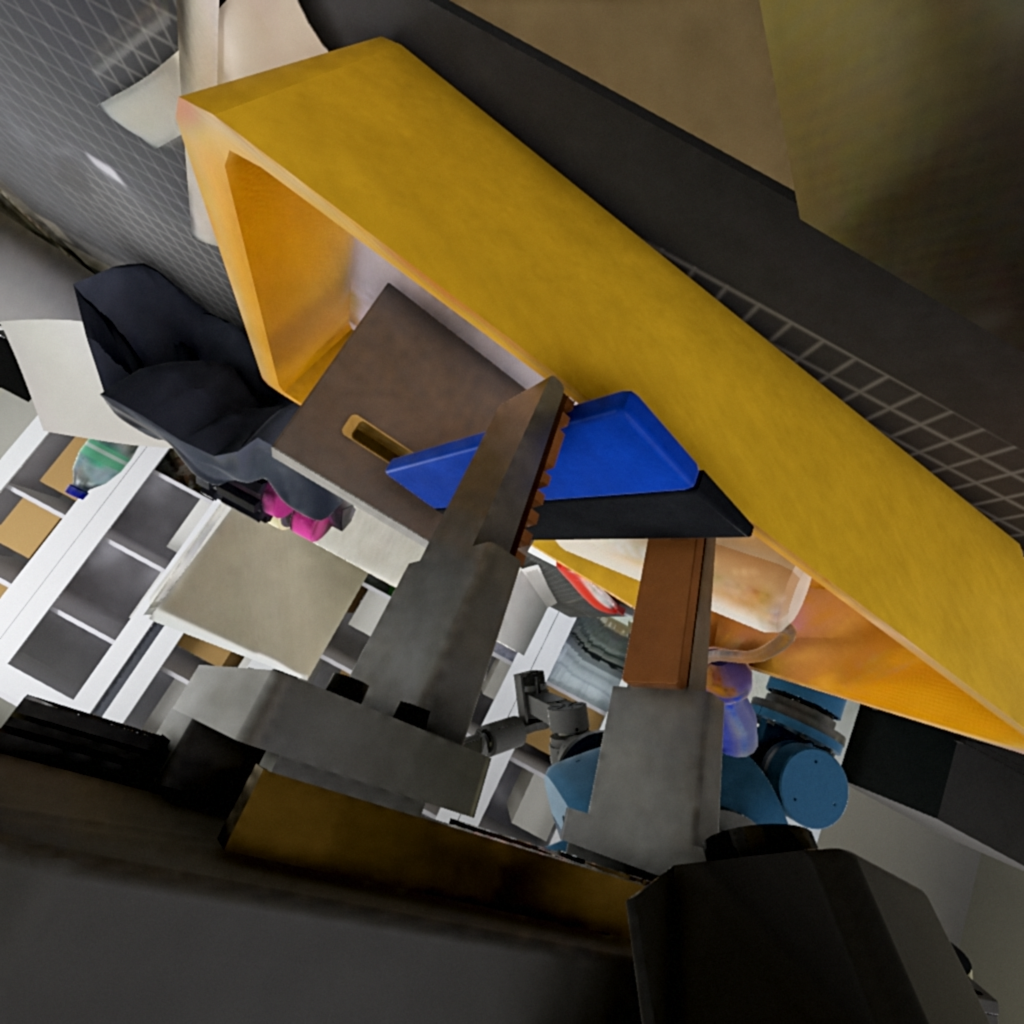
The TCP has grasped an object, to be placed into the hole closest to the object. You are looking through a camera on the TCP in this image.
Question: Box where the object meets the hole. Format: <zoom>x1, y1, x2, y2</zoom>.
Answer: <zoom>280, 230, 790, 740</zoom>
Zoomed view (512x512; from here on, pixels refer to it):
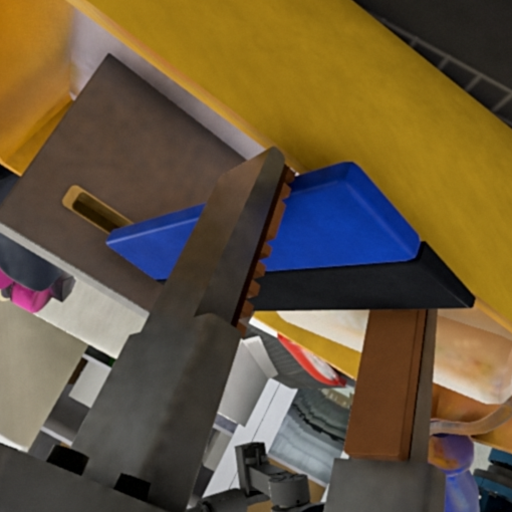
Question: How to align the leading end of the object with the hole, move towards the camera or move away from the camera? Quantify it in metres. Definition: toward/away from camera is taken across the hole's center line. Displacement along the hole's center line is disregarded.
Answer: towards, 0.0016 m
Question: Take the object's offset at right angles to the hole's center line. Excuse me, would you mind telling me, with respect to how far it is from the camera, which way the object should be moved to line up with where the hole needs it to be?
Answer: Nearer the camera
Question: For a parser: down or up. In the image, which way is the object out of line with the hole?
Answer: down
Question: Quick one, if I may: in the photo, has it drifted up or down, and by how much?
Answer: Down, 15.1 mm
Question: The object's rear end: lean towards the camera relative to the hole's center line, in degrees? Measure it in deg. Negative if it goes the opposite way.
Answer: -14
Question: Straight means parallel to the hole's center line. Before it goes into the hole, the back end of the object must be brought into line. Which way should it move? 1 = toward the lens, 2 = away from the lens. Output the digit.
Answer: 1
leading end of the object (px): (161, 276)
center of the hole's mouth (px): (136, 238)
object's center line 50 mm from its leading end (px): (257, 267)
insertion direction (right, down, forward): [-0.42, 0.03, 0.91]
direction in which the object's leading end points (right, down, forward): [-0.62, 0.04, 0.78]
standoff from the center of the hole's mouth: 0.0106 m
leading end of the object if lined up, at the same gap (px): (144, 235)
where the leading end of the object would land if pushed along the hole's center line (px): (153, 277)
